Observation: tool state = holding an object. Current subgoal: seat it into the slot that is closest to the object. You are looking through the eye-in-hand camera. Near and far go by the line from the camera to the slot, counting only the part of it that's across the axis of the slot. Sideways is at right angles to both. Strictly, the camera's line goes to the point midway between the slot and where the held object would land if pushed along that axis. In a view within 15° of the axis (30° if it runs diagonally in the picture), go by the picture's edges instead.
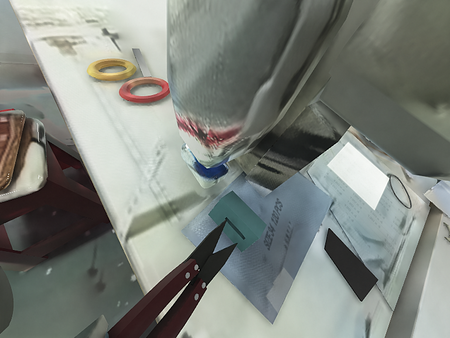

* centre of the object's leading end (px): (231, 231)
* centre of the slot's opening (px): (235, 228)
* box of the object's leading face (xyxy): [225, 219, 237, 243]
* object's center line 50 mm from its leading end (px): (189, 281)
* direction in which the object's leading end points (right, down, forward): [0.54, -0.27, 0.80]
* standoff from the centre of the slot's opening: 13 mm
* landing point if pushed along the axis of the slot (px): (238, 223)
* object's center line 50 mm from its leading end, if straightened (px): (191, 278)
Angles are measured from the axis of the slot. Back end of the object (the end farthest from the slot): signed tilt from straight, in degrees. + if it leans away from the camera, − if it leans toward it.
5°
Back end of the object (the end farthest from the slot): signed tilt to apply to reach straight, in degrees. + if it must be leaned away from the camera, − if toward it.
-5°
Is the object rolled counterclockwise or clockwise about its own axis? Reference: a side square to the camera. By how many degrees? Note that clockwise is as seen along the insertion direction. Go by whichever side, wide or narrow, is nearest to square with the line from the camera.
clockwise, 31 degrees
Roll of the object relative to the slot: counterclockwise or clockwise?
clockwise
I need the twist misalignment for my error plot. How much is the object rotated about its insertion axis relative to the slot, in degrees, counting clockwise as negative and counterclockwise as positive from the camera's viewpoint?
-27°
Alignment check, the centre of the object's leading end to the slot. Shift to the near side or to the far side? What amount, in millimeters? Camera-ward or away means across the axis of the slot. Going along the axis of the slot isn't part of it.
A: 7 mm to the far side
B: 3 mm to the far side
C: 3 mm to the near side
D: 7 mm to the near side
A
